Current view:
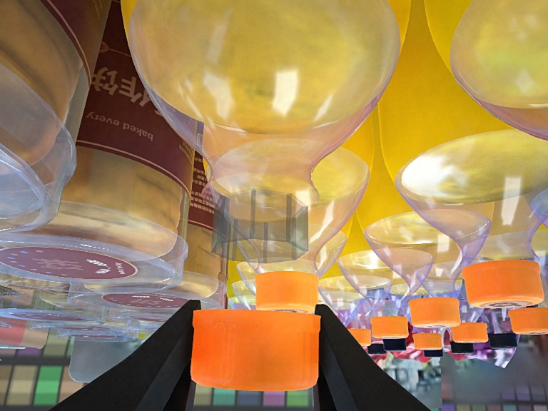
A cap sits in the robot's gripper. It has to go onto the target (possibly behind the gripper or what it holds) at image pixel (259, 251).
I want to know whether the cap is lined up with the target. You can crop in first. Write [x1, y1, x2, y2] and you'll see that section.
[100, 131, 380, 411]
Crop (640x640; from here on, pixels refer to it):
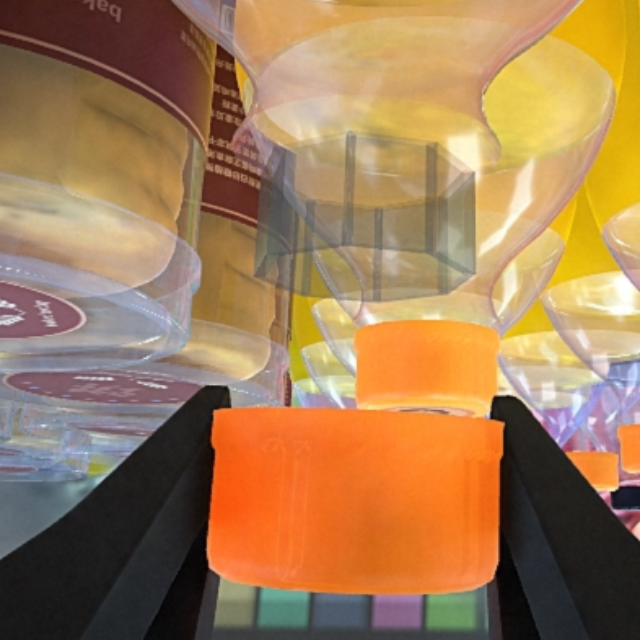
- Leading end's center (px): (359, 418)
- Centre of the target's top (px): (363, 275)
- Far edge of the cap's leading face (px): (359, 426)
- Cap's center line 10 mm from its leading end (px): (354, 516)
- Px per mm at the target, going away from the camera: 2.3

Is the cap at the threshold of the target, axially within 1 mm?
No
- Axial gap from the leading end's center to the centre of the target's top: 16.6 mm
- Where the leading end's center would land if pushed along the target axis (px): (364, 270)

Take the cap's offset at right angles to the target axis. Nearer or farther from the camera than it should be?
nearer

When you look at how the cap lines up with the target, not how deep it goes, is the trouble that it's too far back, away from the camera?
No

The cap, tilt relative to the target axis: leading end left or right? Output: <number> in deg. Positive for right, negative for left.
+1

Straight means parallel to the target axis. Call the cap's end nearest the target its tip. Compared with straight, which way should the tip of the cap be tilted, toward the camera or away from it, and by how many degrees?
Away from the camera, 4°

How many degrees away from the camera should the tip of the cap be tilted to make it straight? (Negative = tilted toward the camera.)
4°
